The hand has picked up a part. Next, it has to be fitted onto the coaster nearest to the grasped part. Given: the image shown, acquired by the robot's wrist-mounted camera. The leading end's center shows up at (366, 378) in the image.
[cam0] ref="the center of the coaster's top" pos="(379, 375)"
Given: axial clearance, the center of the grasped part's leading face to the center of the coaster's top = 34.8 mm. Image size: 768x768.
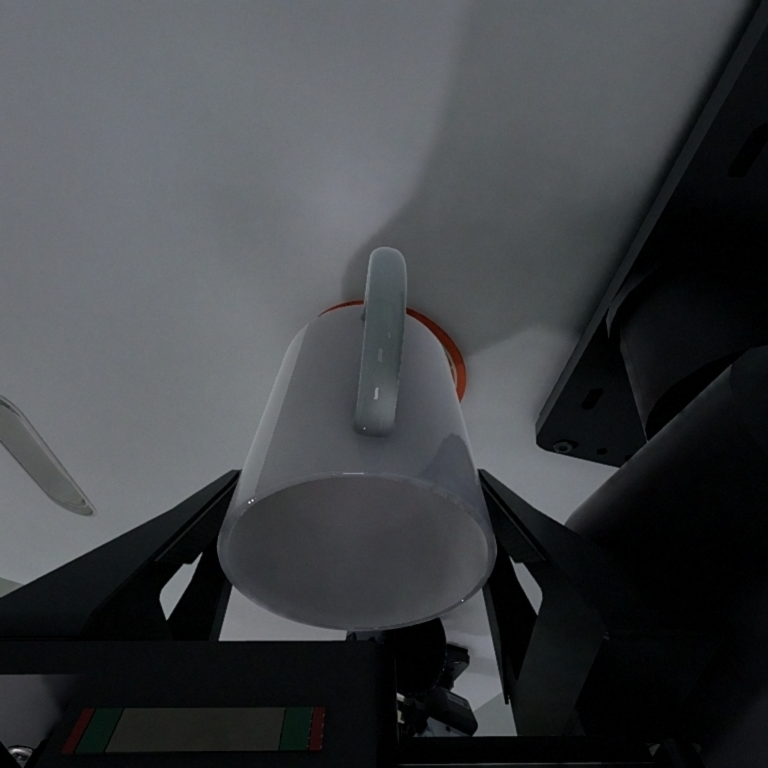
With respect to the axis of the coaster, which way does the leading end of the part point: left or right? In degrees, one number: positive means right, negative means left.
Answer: -11
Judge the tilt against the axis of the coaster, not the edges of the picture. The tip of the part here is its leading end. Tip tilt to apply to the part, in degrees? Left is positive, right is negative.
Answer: -11°
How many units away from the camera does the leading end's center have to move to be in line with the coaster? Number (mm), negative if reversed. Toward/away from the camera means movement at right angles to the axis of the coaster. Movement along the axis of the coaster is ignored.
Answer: 29
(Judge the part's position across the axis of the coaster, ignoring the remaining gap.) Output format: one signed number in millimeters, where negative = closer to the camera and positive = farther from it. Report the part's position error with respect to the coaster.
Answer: -29
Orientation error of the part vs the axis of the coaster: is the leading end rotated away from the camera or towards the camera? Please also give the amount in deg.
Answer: 11° away
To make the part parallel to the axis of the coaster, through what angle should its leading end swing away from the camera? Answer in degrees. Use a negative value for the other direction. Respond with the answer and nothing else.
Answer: -11
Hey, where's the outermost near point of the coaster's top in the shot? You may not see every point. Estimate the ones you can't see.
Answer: (405, 309)
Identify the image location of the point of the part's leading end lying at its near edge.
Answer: (388, 306)
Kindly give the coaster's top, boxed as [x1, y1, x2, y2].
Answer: [299, 302, 466, 432]
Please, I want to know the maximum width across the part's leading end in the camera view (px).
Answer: 163
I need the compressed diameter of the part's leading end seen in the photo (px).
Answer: 134
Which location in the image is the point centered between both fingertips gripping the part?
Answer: (361, 488)
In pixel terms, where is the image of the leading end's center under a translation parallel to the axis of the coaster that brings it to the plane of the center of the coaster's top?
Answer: (382, 335)
